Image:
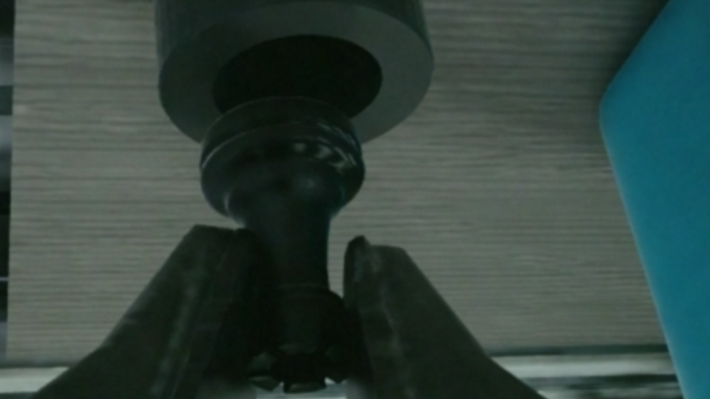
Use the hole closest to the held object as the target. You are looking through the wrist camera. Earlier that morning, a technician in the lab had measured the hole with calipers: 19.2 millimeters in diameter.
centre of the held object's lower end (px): [279, 142]
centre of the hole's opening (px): [297, 87]
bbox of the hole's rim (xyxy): [212, 34, 382, 134]
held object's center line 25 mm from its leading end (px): [300, 348]
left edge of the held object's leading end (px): [199, 151]
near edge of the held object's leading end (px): [272, 94]
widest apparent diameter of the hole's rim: 171 px
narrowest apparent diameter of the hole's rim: 98 px
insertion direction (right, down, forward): [-0.11, -0.82, 0.56]
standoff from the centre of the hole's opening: 7.7 mm
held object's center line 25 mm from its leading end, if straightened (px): [302, 354]
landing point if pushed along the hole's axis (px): [272, 85]
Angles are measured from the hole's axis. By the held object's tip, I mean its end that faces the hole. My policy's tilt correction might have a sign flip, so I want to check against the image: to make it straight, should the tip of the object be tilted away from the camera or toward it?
The tip should be tilted toward the camera.
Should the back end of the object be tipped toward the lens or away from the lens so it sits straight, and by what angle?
Away from the lens, 2.8°
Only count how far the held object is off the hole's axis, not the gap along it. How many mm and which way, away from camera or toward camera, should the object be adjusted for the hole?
0.9 mm away from the camera.
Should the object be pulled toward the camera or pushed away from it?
pushed
